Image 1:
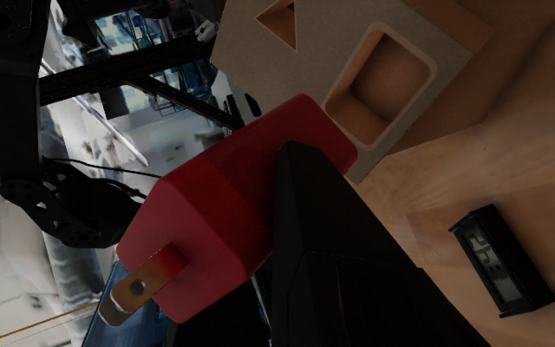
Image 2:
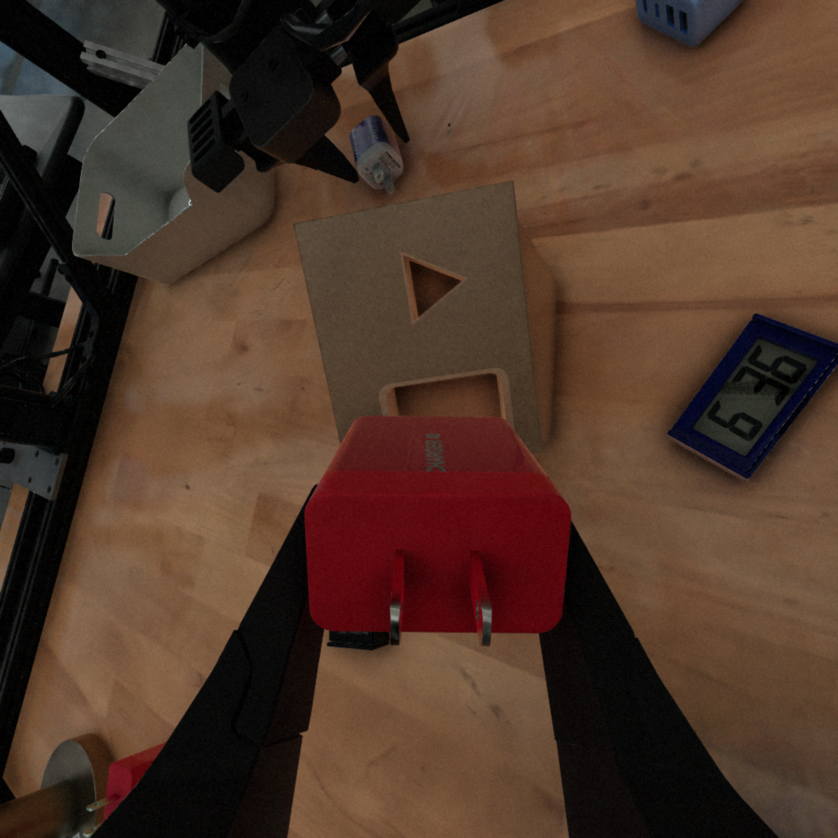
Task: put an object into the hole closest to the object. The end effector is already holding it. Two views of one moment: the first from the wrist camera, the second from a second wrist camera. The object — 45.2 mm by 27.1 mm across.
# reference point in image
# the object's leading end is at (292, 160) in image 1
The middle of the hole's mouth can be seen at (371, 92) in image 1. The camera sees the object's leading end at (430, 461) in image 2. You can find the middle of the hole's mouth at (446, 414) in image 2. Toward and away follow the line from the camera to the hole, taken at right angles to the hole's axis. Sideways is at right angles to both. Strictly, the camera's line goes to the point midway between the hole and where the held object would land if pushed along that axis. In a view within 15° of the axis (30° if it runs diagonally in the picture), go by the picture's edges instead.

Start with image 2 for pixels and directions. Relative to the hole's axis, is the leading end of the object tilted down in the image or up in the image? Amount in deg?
0 degrees
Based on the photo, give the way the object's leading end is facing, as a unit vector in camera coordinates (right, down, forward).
[0.00, -0.24, 0.97]
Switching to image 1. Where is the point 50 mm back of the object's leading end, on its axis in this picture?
(186, 249)
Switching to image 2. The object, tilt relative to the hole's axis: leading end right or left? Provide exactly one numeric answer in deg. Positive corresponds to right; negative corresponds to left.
-4
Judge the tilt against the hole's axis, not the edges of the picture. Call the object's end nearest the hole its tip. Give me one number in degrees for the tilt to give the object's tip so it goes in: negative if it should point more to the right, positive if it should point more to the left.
-4°
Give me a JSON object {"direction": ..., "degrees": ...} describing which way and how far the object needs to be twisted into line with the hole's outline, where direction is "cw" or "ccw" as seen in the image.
{"direction": "ccw", "degrees": 10}
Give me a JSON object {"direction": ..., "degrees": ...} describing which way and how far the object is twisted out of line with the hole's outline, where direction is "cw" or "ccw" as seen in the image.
{"direction": "cw", "degrees": 10}
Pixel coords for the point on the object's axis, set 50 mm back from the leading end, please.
(435, 550)
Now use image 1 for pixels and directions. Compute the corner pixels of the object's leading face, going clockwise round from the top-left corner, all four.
(303, 85), (366, 154), (284, 218), (236, 164)
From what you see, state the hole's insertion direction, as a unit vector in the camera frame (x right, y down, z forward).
[0.57, -0.49, 0.66]
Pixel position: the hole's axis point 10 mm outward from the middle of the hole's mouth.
(361, 101)
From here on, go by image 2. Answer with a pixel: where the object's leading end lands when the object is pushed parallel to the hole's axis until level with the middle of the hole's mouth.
(438, 414)
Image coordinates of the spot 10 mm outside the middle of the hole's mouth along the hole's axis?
(446, 420)
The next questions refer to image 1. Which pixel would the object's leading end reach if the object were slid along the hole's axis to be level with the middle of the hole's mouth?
(366, 97)
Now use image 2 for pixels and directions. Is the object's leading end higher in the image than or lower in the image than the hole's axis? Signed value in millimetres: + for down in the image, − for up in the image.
0
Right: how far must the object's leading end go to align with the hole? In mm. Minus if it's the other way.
+4
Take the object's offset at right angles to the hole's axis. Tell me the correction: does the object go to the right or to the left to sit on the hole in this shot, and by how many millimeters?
To the right, 4 millimeters
